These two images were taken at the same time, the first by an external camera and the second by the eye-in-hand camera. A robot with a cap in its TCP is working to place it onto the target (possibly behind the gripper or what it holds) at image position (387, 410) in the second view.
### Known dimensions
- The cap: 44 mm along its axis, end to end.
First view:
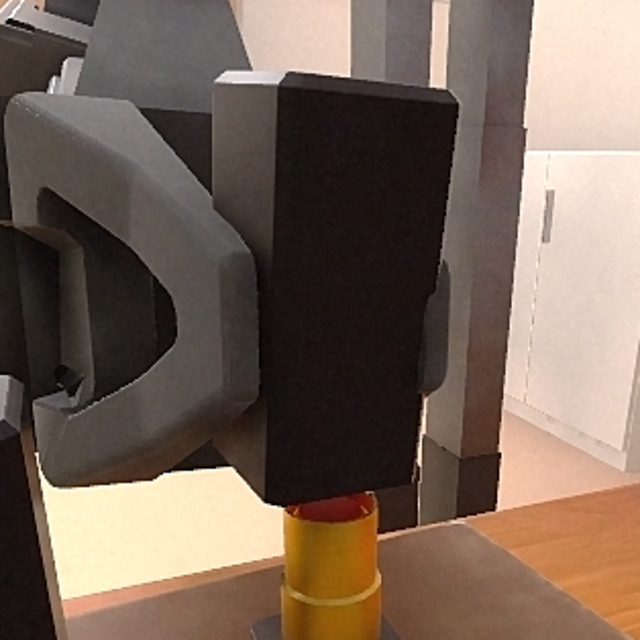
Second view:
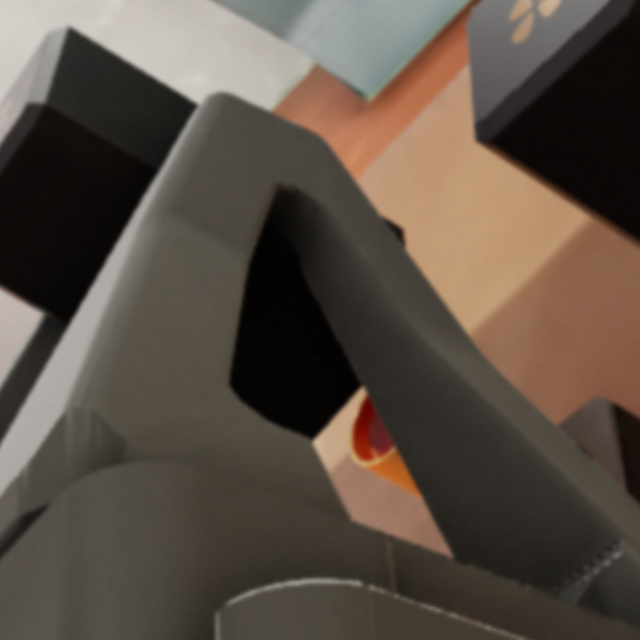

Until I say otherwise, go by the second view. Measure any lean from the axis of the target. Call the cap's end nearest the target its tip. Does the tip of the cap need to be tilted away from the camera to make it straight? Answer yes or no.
yes
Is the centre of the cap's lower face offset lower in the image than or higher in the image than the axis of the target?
Higher
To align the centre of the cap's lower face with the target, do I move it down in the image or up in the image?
Down
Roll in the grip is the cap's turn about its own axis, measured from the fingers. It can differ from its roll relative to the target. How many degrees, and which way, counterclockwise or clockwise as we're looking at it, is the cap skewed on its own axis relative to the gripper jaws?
8 degrees counterclockwise
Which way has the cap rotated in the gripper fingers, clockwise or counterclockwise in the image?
Counterclockwise
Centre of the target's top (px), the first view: [330, 502]
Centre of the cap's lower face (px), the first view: [312, 460]
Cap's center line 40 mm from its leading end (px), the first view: [333, 120]
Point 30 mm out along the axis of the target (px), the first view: [328, 282]
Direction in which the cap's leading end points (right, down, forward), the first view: [-0.08, 0.90, 0.42]
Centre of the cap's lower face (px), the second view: [349, 339]
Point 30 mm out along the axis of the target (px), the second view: [159, 278]
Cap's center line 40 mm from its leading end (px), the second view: [26, 150]
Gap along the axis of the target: 8.0 mm
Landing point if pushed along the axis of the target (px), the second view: [407, 373]
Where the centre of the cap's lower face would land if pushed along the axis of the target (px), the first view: [313, 515]
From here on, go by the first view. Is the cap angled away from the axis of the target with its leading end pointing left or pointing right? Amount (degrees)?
Left, 4°
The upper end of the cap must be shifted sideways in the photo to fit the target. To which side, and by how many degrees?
Left, 4°
